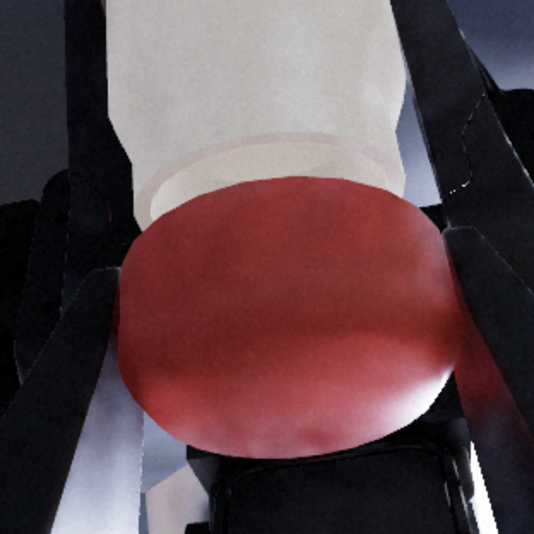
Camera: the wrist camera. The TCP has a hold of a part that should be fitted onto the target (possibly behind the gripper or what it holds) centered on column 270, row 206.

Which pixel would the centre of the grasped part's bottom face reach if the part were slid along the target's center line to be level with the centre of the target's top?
x=277, y=228
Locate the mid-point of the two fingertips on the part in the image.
x=269, y=274
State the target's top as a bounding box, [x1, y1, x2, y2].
[135, 133, 403, 261]
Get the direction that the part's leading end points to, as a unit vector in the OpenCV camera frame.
[-0.10, -0.78, 0.62]
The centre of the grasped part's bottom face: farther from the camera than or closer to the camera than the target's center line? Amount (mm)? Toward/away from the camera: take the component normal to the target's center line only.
6.6 mm farther
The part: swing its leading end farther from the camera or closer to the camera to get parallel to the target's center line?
closer
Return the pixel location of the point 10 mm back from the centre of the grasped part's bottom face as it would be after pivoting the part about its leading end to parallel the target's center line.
x=294, y=359
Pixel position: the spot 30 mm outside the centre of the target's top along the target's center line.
x=301, y=445
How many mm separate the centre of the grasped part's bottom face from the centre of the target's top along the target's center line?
8.0 mm
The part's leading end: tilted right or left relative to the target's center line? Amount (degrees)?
1 deg right
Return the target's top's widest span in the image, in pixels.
271
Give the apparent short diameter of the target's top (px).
124
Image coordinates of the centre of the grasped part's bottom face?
x=284, y=284
